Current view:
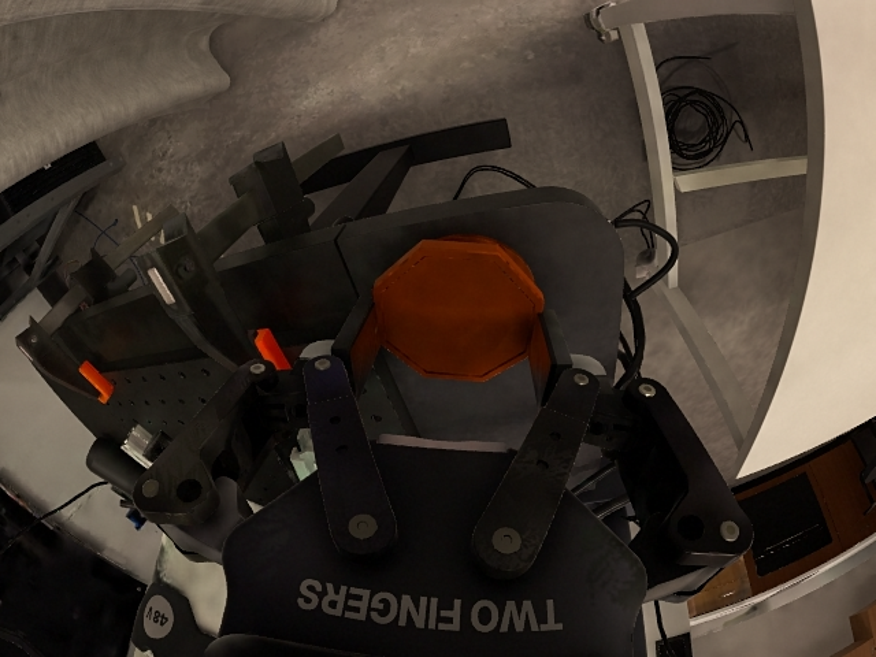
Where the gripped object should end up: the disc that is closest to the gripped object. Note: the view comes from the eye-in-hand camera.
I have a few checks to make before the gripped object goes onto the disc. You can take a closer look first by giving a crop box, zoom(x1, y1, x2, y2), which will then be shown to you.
zoom(280, 110, 570, 400)
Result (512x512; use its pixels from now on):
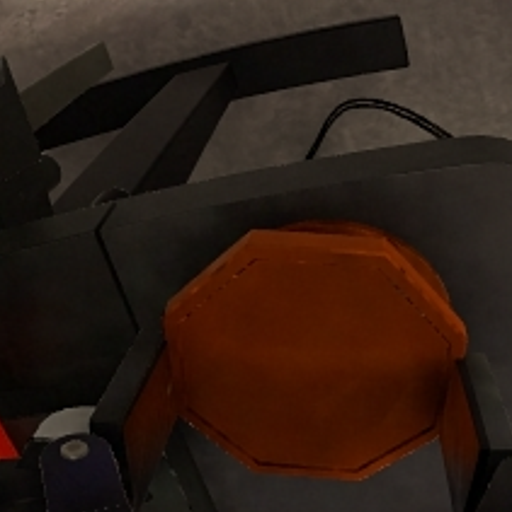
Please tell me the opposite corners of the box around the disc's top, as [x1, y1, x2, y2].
[204, 228, 452, 431]
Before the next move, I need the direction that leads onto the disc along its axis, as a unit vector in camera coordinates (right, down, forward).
[0.08, -0.63, 0.77]
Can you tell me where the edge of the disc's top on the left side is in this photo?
[203, 333]
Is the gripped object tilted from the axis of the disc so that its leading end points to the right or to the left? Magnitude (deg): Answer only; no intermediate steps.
0.9 deg right
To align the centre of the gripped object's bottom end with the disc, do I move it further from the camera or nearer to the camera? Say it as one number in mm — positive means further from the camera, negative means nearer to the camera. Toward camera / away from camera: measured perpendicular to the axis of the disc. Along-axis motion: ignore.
12.2
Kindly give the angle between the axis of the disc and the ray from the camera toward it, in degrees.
35.2
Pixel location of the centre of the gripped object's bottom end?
[313, 359]
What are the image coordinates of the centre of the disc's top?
[328, 339]
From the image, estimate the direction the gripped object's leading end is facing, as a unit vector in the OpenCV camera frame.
[0.09, -0.63, 0.77]
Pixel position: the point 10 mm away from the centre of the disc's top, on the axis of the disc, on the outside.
[328, 362]
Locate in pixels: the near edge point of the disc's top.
[334, 225]
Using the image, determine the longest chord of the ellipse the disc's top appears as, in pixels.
249
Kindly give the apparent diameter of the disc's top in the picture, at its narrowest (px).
204
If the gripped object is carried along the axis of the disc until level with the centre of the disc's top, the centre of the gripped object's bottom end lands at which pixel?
[317, 299]
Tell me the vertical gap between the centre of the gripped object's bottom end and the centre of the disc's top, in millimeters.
25.2
